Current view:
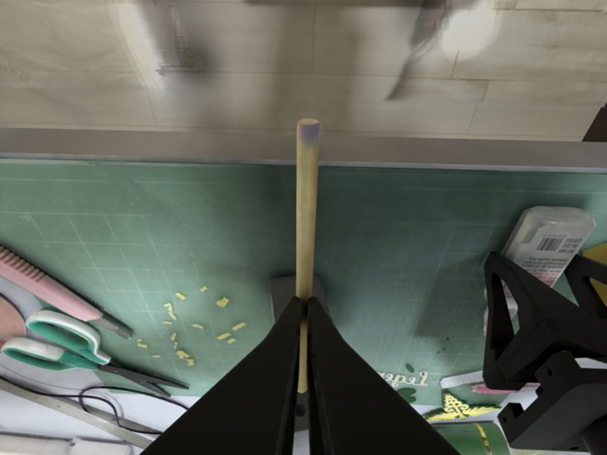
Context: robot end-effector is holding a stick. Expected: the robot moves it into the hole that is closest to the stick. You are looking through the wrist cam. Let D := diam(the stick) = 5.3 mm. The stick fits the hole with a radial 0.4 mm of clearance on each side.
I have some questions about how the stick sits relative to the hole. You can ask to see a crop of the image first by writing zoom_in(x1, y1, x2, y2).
zoom_in(250, 340, 350, 440)
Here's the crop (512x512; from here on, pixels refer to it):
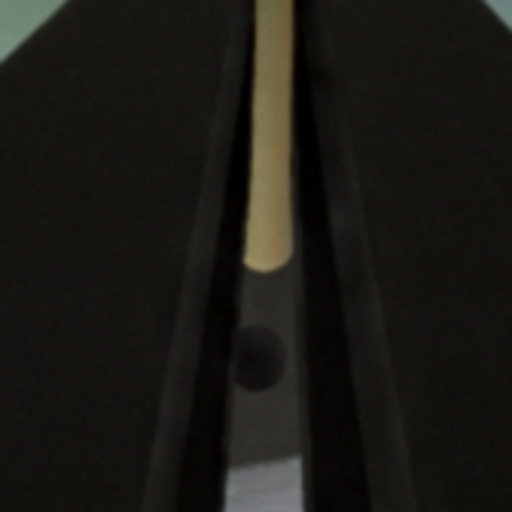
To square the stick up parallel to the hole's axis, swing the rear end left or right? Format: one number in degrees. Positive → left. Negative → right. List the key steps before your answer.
Leading end at (264, 244)
30 mm back along its center line: (269, 66)
If it were straight, that would be at (267, 68)
The difference has a component of 1.7 px right
At about 12.37 px/mm, that's 1.7 / 12.37 = 0.1 mm
Its rear end leans asin(0.1 / 30) = 0° that way
=> 0
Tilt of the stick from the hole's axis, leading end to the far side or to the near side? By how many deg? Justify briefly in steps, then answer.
If it were straight, the stick would be seen about 25° from end-on
It's seen about 25° from end-on
Its rear end leans 25 - 25 = 0°
=> 0°
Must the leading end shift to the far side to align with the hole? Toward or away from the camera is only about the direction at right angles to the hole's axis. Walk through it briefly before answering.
Leading end at (264, 244), hole at (256, 358)
Gap along the axis ≈ 19.7 mm
Pushed straight in, it lands at (262, 337)
Its miss has a component of 20.4 px to the far side
Scale that way ≈ 10.7 px/mm
Offset = 20.4 / 10.7 = 1.9 mm
=> No
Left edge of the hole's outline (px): (224, 357)
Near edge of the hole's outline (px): (255, 392)
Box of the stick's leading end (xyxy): [235, 215, 293, 274]
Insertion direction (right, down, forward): [-0.01, 0.79, 0.61]
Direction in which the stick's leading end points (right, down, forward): [-0.02, 0.79, 0.61]
